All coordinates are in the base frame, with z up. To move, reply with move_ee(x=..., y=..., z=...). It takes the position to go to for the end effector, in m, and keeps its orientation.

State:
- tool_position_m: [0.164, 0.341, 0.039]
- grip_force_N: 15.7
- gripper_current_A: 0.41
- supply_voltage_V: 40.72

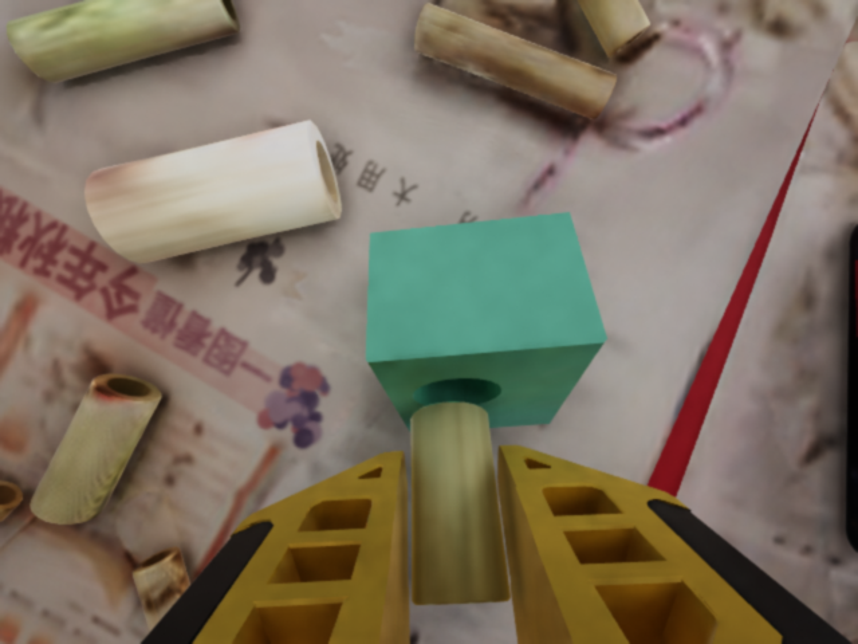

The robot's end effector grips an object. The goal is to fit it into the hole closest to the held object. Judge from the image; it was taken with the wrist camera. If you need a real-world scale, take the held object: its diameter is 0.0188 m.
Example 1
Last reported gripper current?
0.41 A

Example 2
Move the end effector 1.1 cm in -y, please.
move_ee(x=0.164, y=0.330, z=0.039)
